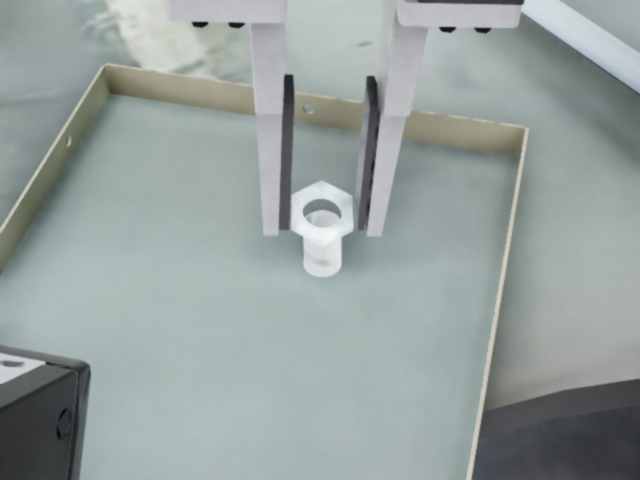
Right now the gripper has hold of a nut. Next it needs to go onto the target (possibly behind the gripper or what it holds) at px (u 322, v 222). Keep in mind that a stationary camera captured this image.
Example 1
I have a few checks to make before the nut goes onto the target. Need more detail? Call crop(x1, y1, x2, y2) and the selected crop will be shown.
crop(270, 190, 370, 290)
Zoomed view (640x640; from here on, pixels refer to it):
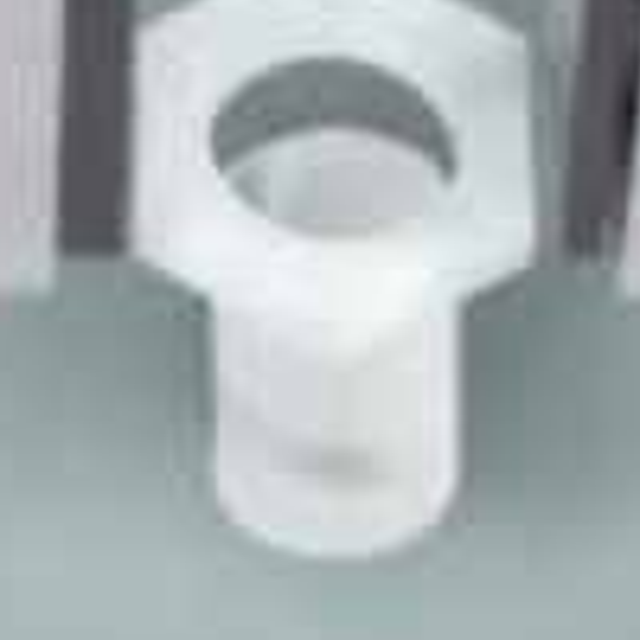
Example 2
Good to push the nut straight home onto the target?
Not yet. Tilt the nut's rear end 4.5° to the left and 15.5° away from the viewer, pivoting on its bottom. Shift the nut 0.6 mm away from the viewer. Then guide it straight on.
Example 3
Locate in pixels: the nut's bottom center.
(330, 167)
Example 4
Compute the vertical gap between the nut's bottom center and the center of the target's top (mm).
3.2 mm
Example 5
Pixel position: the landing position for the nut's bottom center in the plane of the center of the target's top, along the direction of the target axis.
(331, 217)
